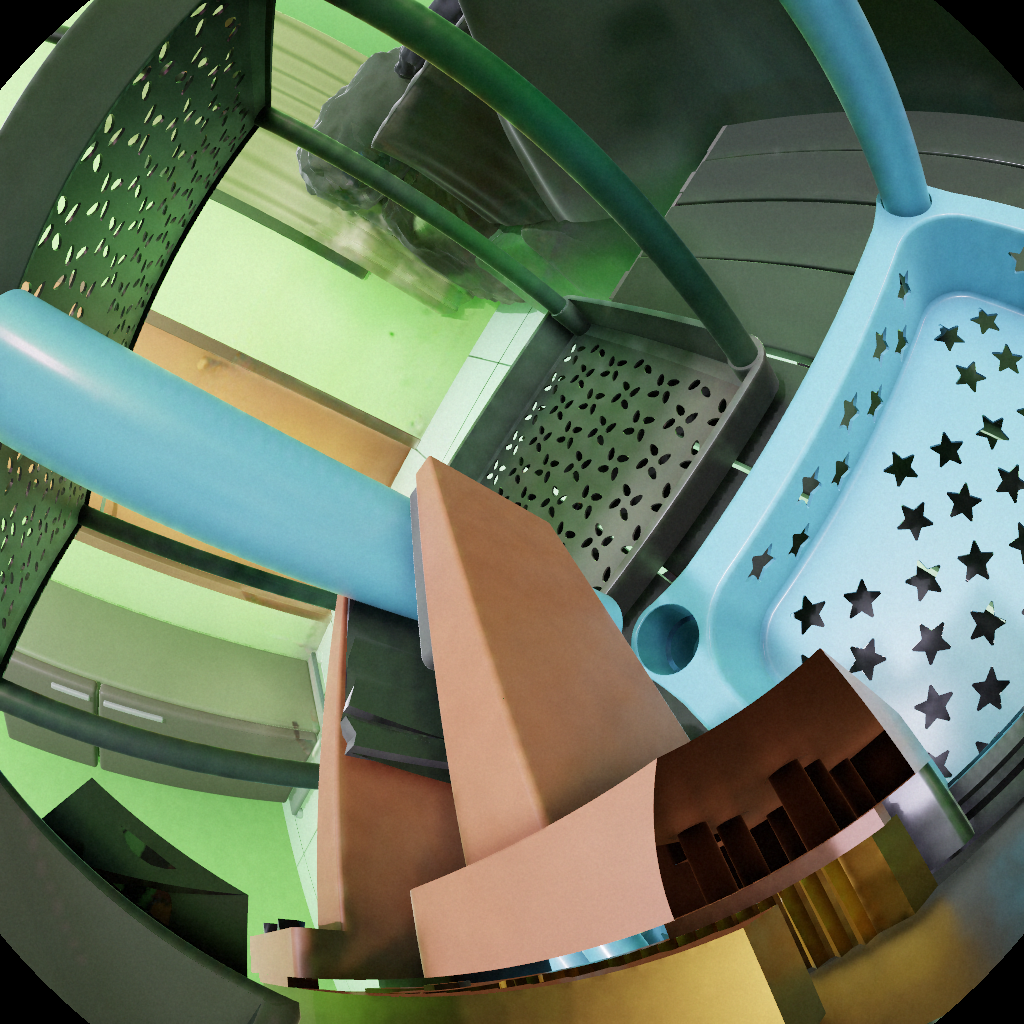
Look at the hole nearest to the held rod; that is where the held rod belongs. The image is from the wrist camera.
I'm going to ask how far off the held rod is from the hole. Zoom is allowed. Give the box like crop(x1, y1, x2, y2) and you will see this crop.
crop(340, 370, 790, 820)
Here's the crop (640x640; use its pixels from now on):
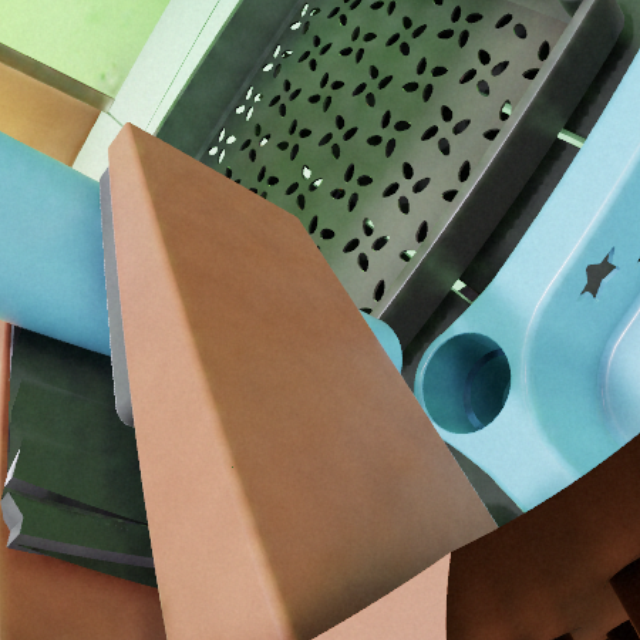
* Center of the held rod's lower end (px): (362, 370)
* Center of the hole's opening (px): (464, 382)
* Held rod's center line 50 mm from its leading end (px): (98, 269)
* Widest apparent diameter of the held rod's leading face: 105 px
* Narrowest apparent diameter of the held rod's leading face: 78 px
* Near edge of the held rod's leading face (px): (403, 380)
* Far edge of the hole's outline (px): (422, 373)
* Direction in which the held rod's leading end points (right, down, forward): [0.75, 0.39, 0.54]
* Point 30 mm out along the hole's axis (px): (371, 358)
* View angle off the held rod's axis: 41.9 degrees
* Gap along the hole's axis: 24 mm
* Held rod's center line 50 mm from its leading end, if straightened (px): (100, 297)
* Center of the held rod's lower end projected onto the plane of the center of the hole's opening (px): (437, 388)
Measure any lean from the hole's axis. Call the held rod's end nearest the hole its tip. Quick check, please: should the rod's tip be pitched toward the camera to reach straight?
No
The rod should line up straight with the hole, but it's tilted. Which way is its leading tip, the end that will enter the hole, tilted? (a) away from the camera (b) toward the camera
b
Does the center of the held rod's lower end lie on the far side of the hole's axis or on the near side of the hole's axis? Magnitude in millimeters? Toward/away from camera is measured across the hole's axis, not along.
Far side, 6 mm
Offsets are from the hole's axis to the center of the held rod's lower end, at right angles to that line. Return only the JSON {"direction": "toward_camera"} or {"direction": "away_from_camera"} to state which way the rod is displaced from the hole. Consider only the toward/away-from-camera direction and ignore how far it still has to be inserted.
{"direction": "away_from_camera"}
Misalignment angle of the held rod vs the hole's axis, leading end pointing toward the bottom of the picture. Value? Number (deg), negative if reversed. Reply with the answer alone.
3.5
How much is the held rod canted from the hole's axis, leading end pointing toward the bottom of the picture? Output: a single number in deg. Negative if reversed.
3.5
